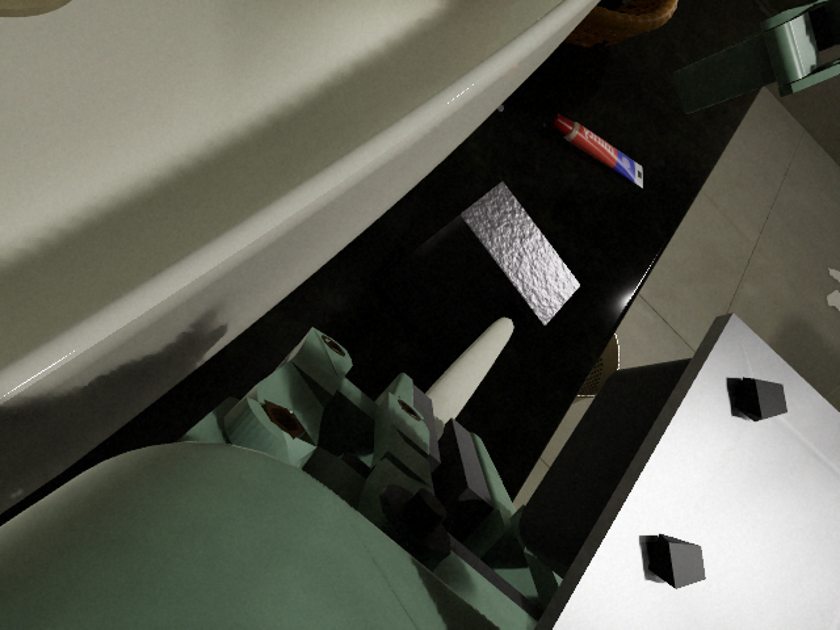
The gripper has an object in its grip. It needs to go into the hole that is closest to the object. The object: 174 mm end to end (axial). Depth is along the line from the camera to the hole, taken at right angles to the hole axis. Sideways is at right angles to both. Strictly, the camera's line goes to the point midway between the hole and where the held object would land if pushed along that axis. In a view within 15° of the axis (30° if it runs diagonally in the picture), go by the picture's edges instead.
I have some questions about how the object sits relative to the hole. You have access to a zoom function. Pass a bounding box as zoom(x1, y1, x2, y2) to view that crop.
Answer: zoom(440, 250, 580, 390)
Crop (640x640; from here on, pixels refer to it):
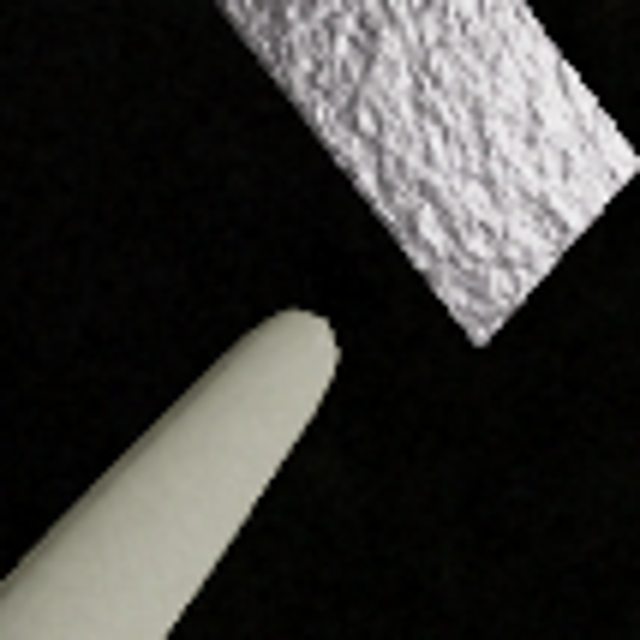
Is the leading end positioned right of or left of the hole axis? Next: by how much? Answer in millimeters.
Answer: 1.2 mm right
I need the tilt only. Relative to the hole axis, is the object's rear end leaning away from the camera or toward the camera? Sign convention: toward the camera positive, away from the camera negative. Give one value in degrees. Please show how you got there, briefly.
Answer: Leading end at (321, 321)
20 mm back along its center line: (176, 499)
If it were straight, that would be at (178, 474)
The difference has a component of 22.8 px away from the camera
At about 8.21 px/mm, that's 22.8 / 8.21 = 2.8 mm
Its rear end leans asin(2.8 / 20) = 8° that way, so its leading end points toward the camera
=> -8
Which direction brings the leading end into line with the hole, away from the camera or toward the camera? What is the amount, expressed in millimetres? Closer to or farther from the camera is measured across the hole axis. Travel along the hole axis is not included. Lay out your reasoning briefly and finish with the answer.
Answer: Leading end at (321, 321), hole at (335, 284)
Gap along the axis ≈ 8.9 mm
Pushed straight in, it lands at (379, 259)
Its miss has a component of 48.1 px toward the camera
Scale that way ≈ 8.59 px/mm
Offset = 48.1 / 8.59 = 5.6 mm
=> 5.6 mm away
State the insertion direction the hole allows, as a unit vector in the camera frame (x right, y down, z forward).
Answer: [0.61, -0.55, 0.58]
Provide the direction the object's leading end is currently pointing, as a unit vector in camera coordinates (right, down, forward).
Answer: [0.60, -0.65, 0.47]
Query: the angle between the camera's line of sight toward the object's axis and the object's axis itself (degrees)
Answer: 57
